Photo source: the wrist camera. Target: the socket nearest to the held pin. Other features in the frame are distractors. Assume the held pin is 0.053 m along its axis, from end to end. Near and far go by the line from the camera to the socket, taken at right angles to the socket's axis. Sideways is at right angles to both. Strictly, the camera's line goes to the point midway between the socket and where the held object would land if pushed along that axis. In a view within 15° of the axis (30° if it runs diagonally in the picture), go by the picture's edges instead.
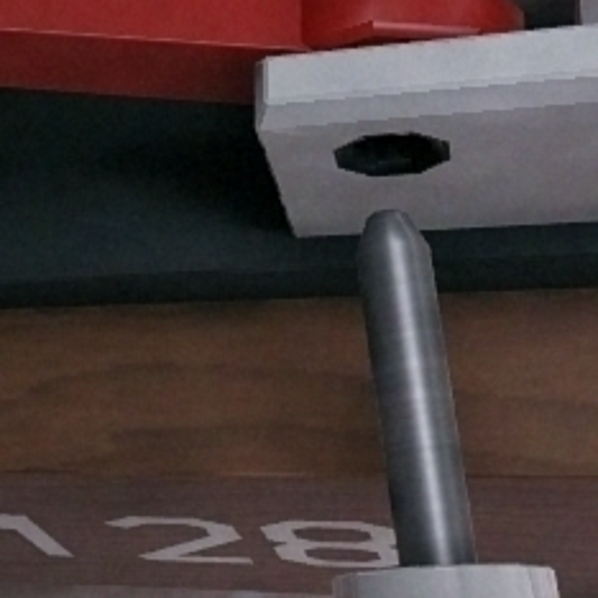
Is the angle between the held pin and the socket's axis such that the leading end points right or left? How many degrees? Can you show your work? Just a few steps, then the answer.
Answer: Leading end at (386, 213)
20 mm back along its center line: (426, 483)
If it were straight, that would be at (395, 478)
The difference has a component of 30.4 px right
At about 15.7 px/mm, that's 30.4 / 15.7 = 1.9 mm
Its back end leans asin(1.9 / 20) = 5° that way, so its leading end points left
=> 5 deg left
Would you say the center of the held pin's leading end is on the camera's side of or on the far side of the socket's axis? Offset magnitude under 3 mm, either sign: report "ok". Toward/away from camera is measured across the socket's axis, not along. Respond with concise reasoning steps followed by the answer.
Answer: Leading end at (386, 213), socket at (391, 154)
Gap along the axis ≈ 5.7 mm
Pushed straight in, it lands at (384, 142)
Its miss has a component of 12.4 px towards the camera
Scale that way ≈ 5.4 px/mm
Offset = 12.4 / 5.4 = 2.3 mm
=> ok
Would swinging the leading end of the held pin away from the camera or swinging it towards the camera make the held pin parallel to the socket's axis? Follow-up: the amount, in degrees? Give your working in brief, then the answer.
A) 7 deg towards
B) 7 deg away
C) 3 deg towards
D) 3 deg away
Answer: If it were straight, the held pin would be seen about 68° from end-on
It's seen about 75° from end-on
Its back end leans 75 - 68 = 7° away from the camera, so its leading end points towards the camera
=> B
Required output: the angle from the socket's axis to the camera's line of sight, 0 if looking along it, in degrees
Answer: 66
